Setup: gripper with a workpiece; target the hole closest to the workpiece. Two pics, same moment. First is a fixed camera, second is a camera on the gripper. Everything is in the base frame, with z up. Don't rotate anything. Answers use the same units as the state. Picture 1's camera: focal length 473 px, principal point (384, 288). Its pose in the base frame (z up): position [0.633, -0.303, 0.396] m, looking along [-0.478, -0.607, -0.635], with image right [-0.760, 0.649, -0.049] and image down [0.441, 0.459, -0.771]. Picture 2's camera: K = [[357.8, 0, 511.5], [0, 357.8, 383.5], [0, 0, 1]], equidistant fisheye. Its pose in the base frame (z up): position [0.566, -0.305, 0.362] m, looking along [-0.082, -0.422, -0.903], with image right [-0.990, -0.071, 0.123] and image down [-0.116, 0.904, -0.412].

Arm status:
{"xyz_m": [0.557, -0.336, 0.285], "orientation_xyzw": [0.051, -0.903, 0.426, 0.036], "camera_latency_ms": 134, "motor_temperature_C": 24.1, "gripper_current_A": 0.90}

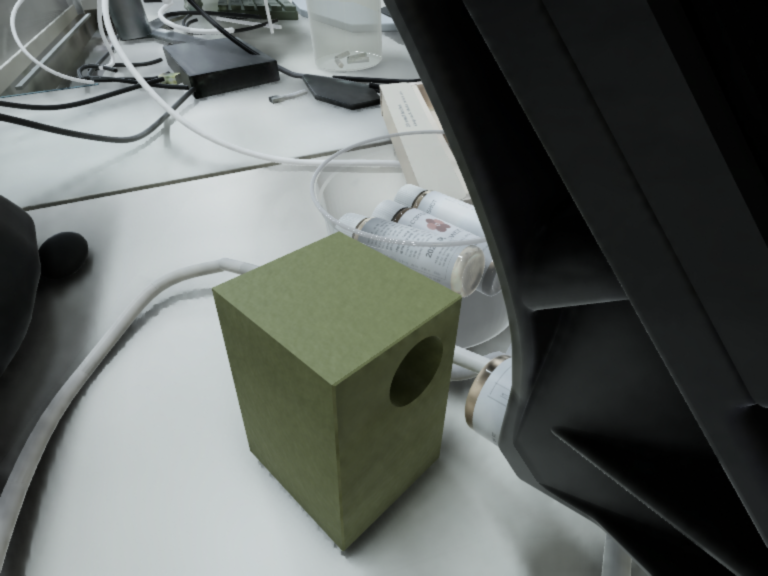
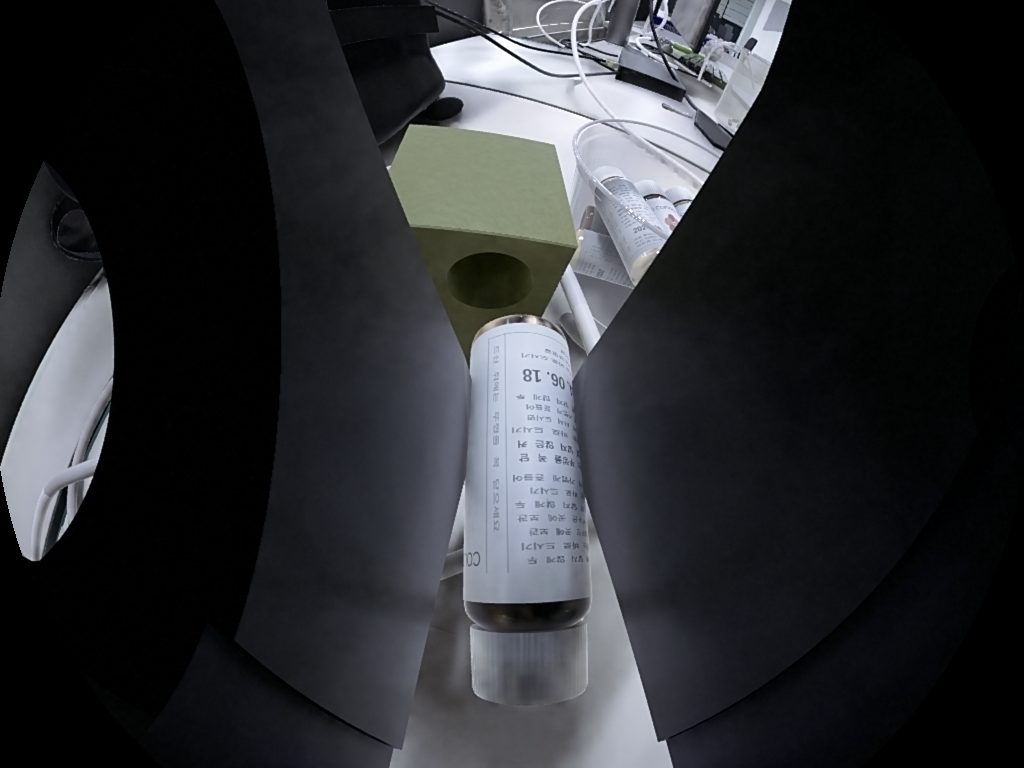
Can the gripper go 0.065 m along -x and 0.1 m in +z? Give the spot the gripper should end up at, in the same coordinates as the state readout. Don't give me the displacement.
[0.492, -0.336, 0.385]
